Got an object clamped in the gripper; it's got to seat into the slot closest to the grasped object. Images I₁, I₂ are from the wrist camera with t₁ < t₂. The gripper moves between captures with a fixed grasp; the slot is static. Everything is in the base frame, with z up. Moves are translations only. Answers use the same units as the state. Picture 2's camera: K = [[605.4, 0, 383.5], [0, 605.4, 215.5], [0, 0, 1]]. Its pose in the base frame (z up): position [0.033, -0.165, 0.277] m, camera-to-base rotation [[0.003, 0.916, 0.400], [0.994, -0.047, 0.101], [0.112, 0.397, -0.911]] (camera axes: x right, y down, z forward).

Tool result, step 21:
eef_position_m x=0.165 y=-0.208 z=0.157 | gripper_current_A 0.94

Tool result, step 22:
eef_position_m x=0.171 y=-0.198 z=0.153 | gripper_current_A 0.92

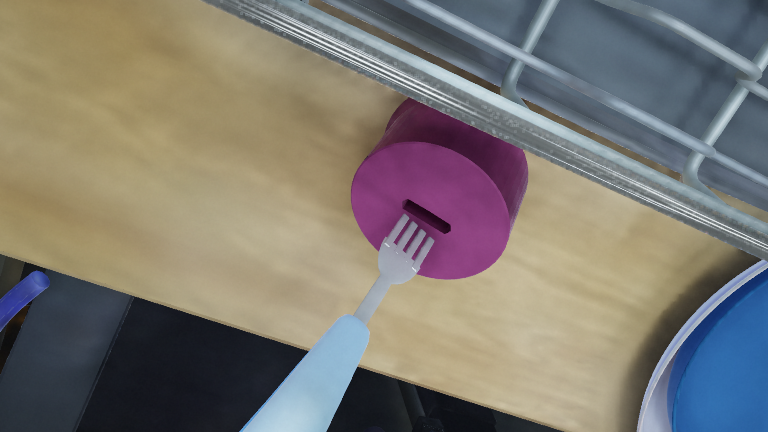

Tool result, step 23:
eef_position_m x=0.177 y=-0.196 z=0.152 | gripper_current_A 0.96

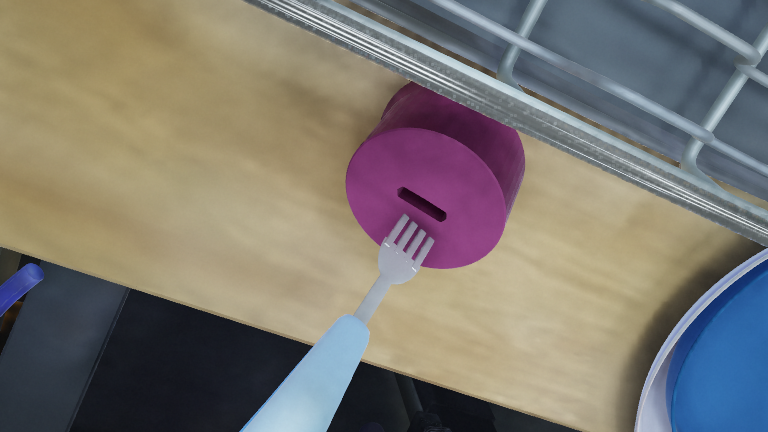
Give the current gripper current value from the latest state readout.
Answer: 0.96 A

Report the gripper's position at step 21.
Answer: x=0.165 y=-0.208 z=0.157
